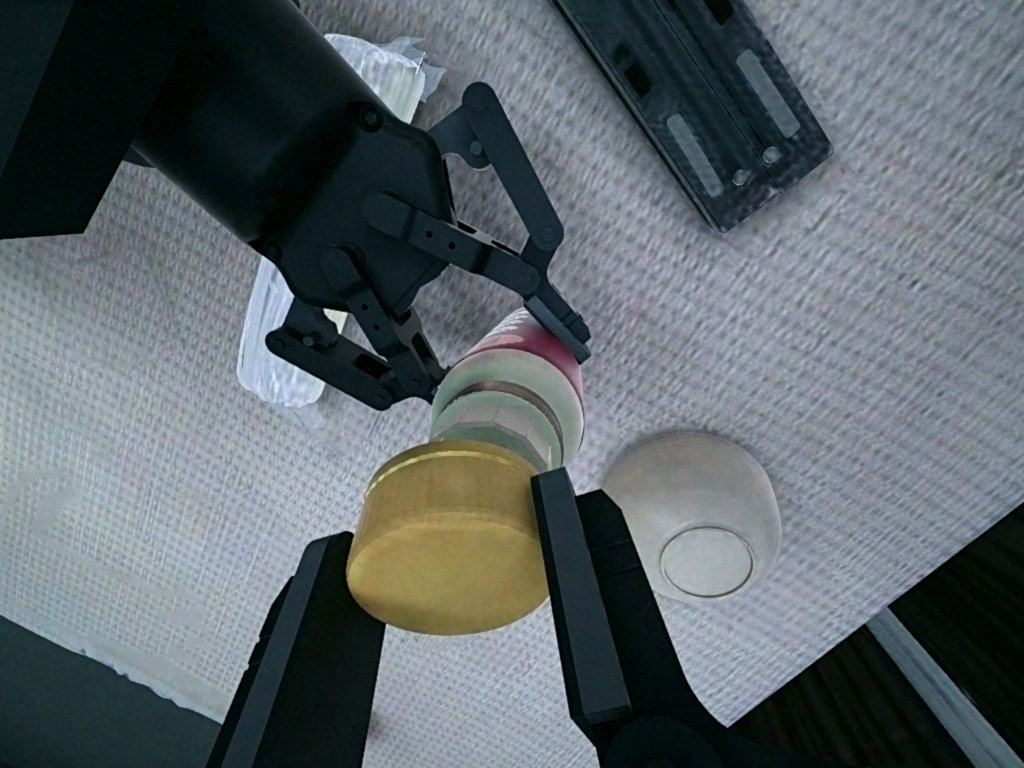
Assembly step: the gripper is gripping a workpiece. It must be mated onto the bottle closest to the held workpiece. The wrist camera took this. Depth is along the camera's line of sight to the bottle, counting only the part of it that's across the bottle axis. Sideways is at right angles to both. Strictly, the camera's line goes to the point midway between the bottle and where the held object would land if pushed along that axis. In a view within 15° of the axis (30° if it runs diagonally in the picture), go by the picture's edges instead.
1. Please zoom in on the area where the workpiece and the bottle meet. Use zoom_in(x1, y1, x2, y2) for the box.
zoom_in(290, 350, 620, 680)
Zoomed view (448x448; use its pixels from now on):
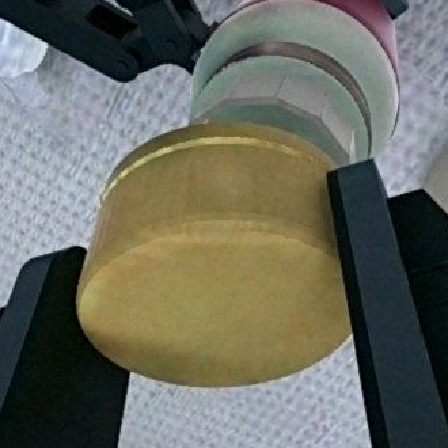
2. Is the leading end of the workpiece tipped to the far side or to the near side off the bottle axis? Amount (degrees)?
Near side, 10°
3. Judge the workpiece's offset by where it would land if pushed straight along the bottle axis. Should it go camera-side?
No.
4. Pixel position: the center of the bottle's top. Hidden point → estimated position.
(262, 180)
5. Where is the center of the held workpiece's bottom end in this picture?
(229, 213)
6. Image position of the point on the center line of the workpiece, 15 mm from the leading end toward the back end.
(224, 300)
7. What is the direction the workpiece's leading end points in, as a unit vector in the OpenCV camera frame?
[-0.07, -0.55, 0.83]
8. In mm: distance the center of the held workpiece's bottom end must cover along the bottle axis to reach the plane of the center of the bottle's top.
13.1 mm
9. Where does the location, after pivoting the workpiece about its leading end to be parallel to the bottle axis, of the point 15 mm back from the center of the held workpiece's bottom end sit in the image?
(200, 279)
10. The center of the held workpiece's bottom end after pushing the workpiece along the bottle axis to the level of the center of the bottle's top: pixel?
(247, 170)
